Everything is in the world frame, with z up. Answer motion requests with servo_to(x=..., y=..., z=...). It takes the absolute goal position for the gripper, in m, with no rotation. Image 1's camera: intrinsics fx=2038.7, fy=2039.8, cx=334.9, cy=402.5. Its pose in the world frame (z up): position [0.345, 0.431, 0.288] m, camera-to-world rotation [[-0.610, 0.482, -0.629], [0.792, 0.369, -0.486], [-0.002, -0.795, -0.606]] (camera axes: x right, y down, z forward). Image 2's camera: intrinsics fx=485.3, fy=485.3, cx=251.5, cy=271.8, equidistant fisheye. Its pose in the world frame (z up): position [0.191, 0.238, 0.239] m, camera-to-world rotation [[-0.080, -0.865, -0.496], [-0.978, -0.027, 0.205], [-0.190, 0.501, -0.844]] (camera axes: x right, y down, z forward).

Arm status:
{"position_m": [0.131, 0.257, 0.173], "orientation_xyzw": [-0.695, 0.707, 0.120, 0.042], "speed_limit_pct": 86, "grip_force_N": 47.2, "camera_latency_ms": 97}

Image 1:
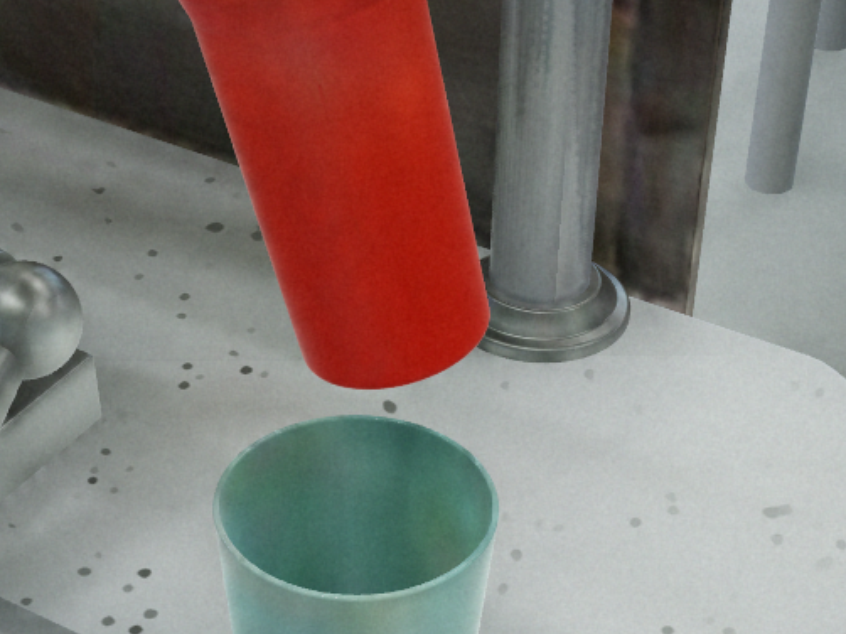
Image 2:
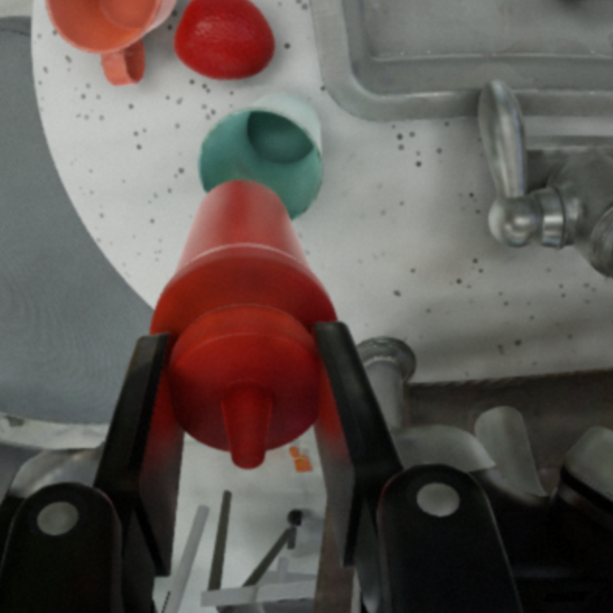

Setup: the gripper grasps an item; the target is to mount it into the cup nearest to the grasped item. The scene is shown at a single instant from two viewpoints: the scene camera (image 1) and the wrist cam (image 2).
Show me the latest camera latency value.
97 ms
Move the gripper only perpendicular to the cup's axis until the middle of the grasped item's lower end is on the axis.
servo_to(x=0.140, y=0.256, z=0.173)
